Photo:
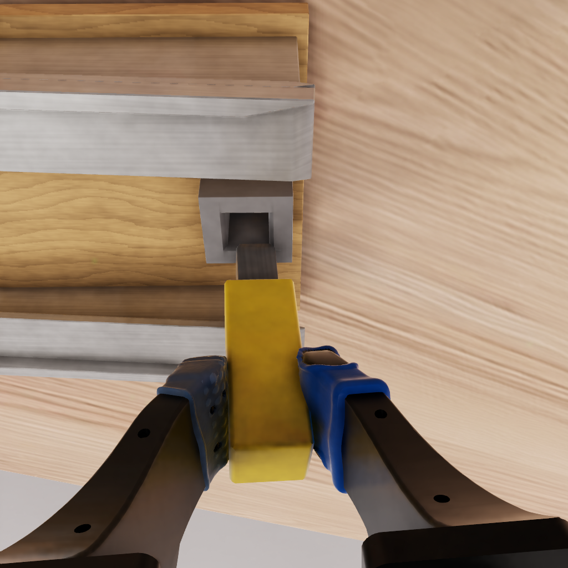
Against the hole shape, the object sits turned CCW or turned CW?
CW
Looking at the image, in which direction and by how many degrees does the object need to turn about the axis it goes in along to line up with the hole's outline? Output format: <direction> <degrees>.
counterclockwise 4
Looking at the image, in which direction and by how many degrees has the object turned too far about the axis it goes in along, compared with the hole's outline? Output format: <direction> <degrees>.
clockwise 4
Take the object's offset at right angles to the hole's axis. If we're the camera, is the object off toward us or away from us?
away from us
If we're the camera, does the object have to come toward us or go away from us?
toward us
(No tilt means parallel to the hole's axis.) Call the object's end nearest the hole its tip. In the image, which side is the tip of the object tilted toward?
Left
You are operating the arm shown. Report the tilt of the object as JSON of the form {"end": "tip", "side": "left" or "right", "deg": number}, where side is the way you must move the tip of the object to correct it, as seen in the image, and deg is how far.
{"end": "tip", "side": "right", "deg": 4}
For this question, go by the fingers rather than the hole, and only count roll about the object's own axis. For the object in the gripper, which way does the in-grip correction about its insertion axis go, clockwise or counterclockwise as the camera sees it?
counterclockwise
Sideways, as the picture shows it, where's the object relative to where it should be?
Too far right
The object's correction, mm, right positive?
-2.4 mm
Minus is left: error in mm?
2.4 mm
